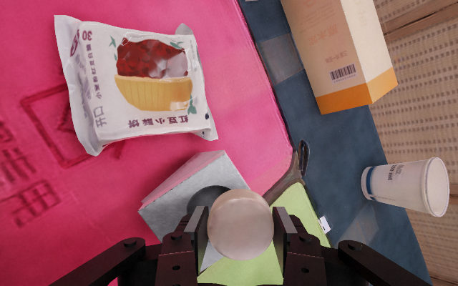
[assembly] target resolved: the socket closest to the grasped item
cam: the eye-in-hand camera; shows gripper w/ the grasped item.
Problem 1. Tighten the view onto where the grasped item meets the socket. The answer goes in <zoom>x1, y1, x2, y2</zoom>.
<zoom>130, 86, 330, 286</zoom>
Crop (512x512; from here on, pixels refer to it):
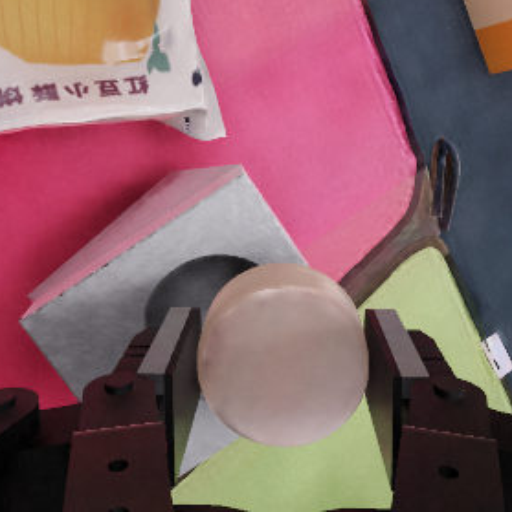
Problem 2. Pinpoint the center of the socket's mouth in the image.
(218, 328)
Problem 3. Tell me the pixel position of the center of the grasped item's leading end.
(282, 339)
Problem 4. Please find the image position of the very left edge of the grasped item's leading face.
(204, 349)
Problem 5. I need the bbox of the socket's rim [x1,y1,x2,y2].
[141, 254, 294, 401]
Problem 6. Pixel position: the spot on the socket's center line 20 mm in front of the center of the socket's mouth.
(220, 361)
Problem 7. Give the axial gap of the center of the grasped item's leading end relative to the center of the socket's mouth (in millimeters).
14
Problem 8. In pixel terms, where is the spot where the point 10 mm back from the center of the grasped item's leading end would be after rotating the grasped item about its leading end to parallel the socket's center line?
(287, 356)
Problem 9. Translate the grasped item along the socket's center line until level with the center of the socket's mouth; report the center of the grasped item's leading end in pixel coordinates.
(276, 318)
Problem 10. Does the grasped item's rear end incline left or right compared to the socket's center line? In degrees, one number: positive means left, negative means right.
7
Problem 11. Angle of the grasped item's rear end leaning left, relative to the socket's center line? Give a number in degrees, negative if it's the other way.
7
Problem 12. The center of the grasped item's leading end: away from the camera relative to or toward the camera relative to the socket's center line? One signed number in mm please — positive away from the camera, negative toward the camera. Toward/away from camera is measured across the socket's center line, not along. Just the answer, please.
0
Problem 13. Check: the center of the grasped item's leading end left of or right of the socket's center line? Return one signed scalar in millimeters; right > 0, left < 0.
16
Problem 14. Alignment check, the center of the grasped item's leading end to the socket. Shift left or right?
Left
